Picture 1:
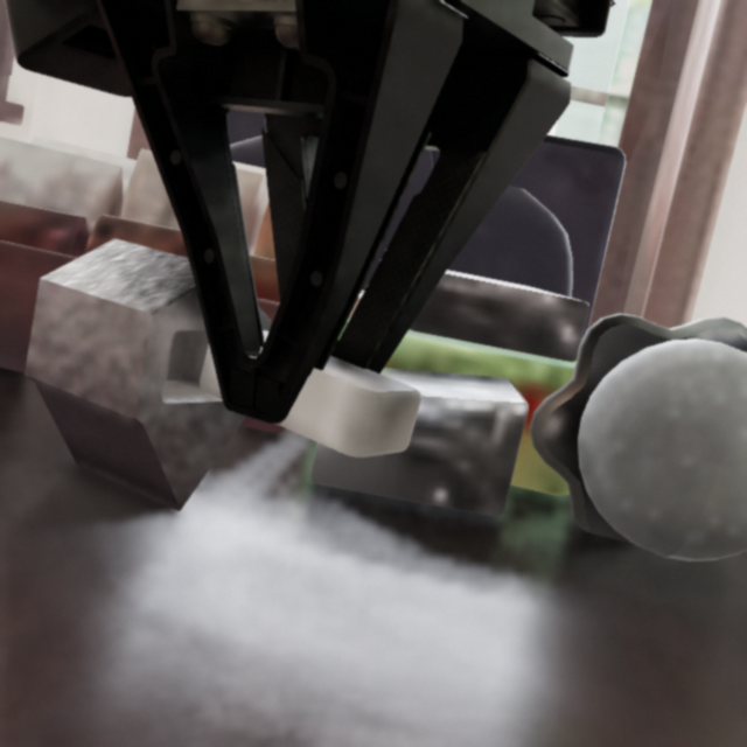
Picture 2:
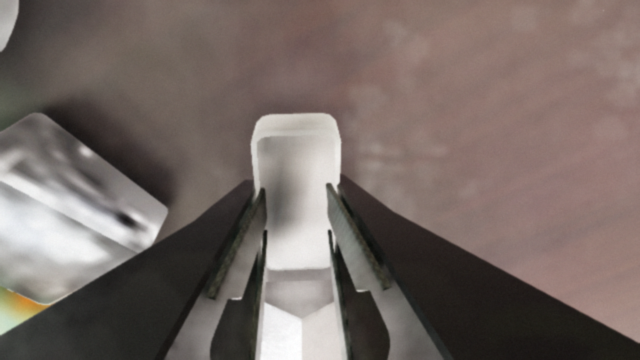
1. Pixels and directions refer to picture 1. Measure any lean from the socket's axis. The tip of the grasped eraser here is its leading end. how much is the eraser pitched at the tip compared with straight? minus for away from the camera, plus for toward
+2°
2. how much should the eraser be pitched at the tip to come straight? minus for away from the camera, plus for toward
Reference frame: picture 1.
-2°
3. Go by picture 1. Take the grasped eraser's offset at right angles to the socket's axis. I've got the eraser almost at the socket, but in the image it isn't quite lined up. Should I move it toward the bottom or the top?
bottom
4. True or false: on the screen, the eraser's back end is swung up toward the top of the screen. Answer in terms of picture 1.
False
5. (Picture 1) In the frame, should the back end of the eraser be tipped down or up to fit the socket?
up
